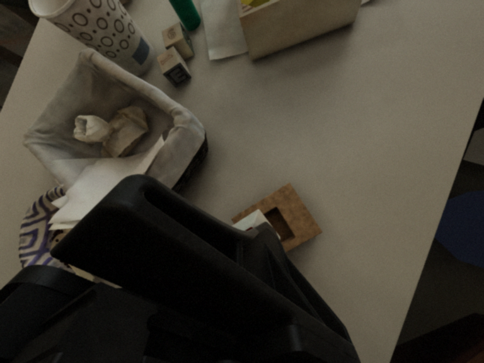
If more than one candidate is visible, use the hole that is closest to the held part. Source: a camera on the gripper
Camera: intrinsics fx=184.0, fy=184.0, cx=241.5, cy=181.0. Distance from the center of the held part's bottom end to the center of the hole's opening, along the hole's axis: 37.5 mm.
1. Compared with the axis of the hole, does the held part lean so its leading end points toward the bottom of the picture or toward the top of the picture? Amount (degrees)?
Can't tell exactly from this view: somewhere between 33° up and 14° down. A closer look or another angle would help.
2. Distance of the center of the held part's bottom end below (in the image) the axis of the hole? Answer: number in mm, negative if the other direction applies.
-3
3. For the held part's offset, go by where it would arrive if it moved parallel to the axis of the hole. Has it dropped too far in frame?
No
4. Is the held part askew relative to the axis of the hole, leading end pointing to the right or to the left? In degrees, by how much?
Can't tell exactly from this view: somewhere between 9° left and 38° right. I'd look again from closer, or from another side.
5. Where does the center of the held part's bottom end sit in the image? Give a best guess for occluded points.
[255, 231]
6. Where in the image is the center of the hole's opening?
[270, 230]
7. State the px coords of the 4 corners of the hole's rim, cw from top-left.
[247, 223], [276, 206], [295, 237], [265, 254]
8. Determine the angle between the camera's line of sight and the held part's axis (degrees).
30°
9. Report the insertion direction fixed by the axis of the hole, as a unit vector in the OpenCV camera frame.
[0.25, 0.12, 0.96]
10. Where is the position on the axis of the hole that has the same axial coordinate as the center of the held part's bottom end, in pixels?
[266, 236]
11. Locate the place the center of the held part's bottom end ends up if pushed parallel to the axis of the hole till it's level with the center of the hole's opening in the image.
[262, 226]
